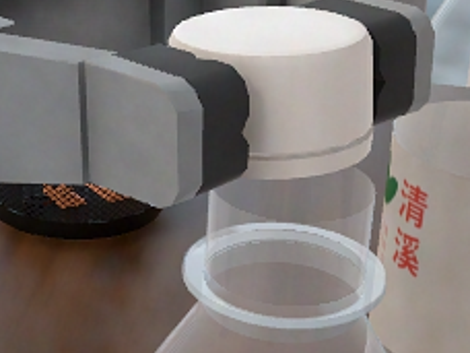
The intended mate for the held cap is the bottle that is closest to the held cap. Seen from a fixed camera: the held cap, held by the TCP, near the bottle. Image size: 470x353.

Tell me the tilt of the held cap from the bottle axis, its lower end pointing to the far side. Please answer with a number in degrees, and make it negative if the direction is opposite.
-5

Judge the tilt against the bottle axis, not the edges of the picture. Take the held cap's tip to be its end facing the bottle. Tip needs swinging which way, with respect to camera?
Away from the camera.

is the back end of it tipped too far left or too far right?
left

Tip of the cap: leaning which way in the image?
Right

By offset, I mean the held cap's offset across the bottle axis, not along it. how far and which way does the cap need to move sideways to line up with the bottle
3.7 mm right

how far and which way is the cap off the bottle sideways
3.7 mm left

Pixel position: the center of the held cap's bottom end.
[271, 145]

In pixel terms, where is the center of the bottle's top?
[285, 265]

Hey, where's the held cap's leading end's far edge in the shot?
[275, 114]

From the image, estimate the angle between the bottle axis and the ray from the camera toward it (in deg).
62

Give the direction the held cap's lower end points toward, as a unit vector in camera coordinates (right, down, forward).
[-0.01, 0.90, 0.43]

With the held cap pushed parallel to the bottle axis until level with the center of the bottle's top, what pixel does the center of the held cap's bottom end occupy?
[262, 261]

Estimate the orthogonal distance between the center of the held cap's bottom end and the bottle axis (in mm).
3.8
